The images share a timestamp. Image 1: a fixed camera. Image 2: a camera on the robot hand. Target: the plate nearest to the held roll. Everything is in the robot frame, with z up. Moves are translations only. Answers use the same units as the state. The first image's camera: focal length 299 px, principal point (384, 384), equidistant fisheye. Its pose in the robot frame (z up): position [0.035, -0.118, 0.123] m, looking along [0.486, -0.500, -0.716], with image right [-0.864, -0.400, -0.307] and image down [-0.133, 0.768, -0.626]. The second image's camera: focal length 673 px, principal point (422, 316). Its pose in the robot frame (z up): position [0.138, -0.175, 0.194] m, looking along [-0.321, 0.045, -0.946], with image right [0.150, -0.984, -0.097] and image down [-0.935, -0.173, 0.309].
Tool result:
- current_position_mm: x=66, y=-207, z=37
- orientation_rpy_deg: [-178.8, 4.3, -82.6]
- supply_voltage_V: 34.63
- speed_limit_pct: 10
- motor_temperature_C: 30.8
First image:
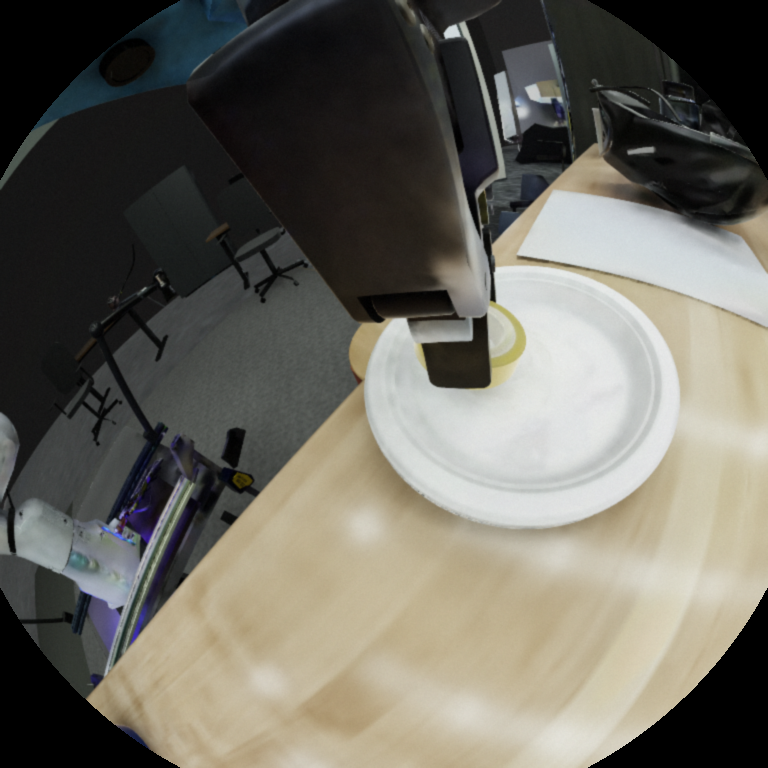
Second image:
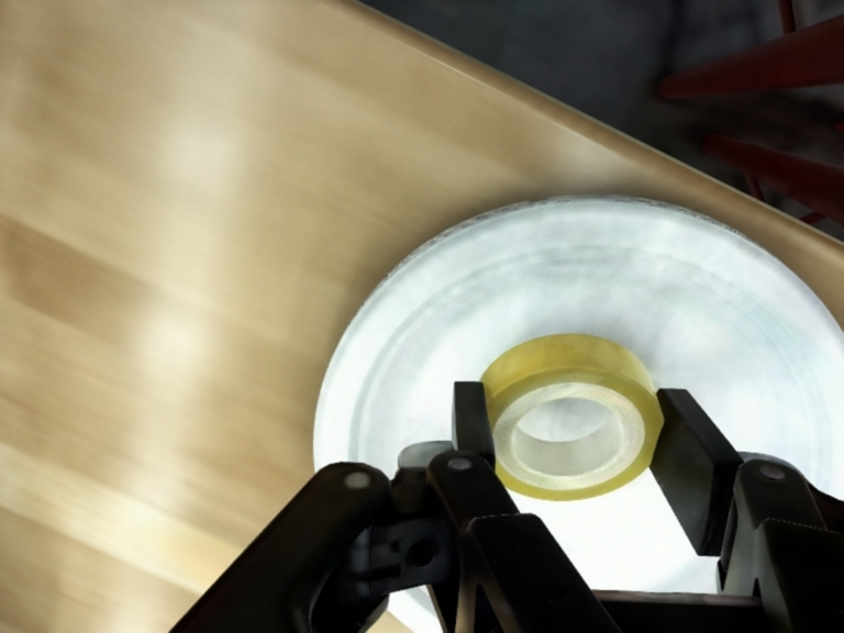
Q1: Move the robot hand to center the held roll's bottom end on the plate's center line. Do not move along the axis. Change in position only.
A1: x=-25, y=-11, z=0
